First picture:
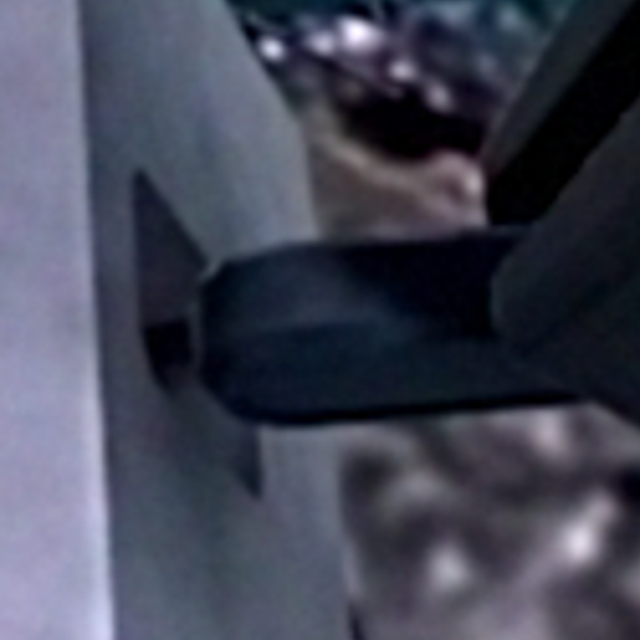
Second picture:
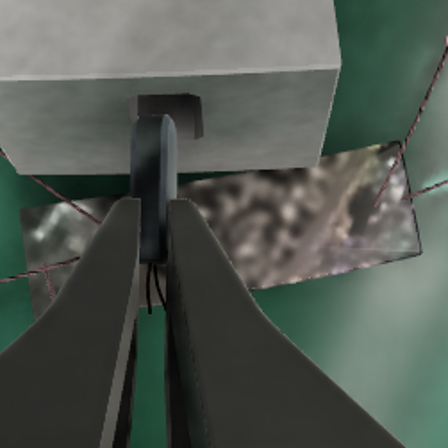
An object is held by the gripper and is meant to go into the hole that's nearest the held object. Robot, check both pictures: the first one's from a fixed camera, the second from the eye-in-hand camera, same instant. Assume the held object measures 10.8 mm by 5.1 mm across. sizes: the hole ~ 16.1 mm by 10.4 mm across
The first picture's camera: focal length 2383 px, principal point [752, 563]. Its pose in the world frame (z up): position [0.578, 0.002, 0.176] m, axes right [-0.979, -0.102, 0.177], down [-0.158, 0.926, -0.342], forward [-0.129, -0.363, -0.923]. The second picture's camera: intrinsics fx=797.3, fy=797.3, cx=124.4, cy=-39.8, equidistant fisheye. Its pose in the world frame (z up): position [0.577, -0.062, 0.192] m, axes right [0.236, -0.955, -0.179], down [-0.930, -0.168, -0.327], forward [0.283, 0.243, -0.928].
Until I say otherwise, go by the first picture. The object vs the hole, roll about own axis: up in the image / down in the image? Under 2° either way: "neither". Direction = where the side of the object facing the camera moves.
down
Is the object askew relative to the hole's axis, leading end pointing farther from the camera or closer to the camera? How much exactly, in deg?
closer, 9°
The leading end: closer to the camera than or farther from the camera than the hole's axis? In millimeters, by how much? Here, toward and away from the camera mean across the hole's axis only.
closer, 2.6 mm
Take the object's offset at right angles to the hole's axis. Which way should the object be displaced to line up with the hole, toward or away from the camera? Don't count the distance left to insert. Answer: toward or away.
away
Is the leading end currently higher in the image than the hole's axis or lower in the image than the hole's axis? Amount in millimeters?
lower, 0.2 mm
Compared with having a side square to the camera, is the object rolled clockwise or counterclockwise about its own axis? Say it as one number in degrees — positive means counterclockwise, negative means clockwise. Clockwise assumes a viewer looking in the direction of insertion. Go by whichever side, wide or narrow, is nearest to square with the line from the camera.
-23
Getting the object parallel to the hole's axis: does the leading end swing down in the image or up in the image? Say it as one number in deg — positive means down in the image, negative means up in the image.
7
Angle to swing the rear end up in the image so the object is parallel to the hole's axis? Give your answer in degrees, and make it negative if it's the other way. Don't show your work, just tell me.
7
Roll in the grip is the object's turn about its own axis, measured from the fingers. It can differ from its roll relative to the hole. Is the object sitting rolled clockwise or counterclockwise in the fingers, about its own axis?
counterclockwise
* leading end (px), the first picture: [195, 346]
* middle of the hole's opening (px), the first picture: [201, 340]
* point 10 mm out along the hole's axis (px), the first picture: [417, 297]
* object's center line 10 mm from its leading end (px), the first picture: [425, 328]
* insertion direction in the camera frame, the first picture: [-0.98, 0.19, 0.06]
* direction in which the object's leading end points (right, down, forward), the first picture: [-0.99, 0.09, -0.11]
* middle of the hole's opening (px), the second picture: [167, 118]
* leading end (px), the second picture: [155, 115]
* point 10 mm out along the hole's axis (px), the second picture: [166, 182]
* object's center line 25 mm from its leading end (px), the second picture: [151, 288]
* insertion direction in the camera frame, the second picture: [0.03, -0.80, 0.60]
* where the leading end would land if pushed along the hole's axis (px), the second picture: [155, 112]
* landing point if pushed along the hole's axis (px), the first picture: [186, 348]
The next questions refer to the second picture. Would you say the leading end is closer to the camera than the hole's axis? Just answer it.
yes
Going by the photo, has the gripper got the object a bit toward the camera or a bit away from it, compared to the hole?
A bit toward the camera, 2.0 mm.
